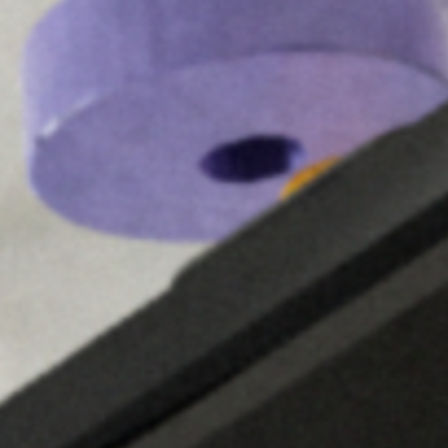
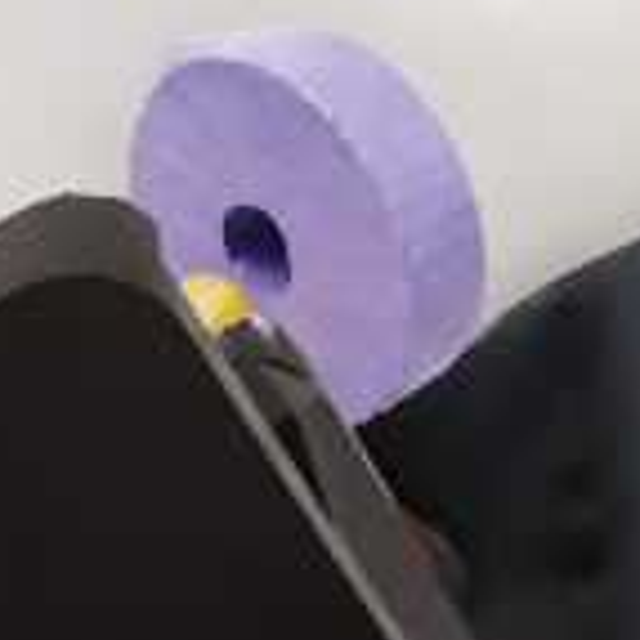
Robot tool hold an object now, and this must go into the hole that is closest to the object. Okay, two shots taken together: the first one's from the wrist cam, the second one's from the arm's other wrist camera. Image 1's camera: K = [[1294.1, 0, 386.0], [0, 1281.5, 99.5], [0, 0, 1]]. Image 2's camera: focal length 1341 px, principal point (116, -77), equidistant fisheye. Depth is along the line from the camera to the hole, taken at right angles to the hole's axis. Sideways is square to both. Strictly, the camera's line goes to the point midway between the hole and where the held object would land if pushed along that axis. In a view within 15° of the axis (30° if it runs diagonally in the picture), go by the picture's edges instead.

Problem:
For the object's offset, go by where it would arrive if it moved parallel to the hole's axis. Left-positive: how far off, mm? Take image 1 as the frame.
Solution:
-7.5 mm
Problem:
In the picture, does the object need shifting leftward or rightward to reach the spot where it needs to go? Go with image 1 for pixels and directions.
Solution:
It needs shifting leftward.
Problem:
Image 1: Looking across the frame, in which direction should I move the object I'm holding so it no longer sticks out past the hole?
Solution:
To the left.
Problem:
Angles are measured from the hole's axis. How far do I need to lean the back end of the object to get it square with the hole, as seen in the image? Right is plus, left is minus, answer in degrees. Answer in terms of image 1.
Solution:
-16°
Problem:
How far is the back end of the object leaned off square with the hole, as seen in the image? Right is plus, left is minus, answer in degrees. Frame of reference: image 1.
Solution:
16°
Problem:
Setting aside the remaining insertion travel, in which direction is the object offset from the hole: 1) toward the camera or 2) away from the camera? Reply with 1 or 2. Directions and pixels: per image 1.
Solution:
2
